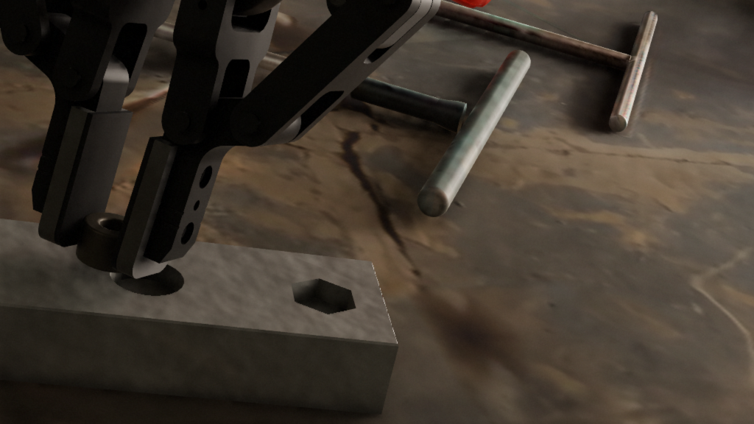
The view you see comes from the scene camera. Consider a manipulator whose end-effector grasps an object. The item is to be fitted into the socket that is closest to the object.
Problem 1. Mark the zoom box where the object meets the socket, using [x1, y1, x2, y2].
[0, 70, 300, 370]
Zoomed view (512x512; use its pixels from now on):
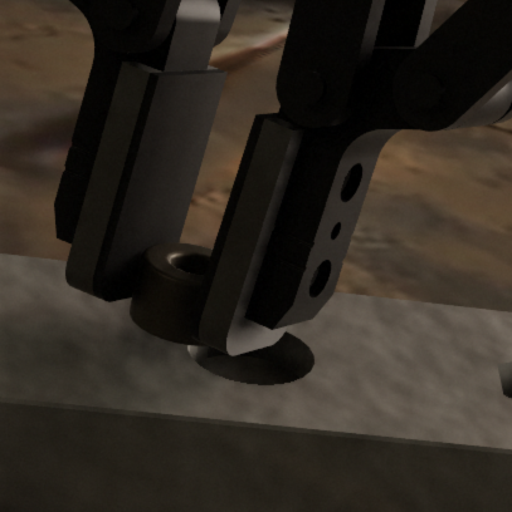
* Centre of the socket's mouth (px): x=251, y=352
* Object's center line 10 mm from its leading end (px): x=194, y=267
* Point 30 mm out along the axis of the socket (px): x=279, y=186
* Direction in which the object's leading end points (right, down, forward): [-0.27, 0.91, 0.32]
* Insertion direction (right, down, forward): [-0.21, 0.89, 0.42]
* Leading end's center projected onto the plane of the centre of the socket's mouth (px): x=177, y=347
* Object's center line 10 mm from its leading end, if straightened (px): x=190, y=268
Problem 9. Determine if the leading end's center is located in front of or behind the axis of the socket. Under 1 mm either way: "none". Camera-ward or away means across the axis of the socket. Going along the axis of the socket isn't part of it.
In front
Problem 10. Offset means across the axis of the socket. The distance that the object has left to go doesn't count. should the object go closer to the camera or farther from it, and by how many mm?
farther from the camera, 2.1 mm
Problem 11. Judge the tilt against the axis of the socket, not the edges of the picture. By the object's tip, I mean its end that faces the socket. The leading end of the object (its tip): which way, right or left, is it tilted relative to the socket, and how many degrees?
Left, 3.9°
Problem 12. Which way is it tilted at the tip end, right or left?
left
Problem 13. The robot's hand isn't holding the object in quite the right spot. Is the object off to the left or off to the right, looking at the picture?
It's off to the left.
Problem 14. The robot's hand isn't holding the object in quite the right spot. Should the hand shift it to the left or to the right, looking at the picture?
It should shift it to the right.
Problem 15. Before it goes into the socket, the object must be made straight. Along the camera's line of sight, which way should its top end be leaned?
Toward the camera
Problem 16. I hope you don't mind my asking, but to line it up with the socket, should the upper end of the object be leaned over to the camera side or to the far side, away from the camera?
Camera side
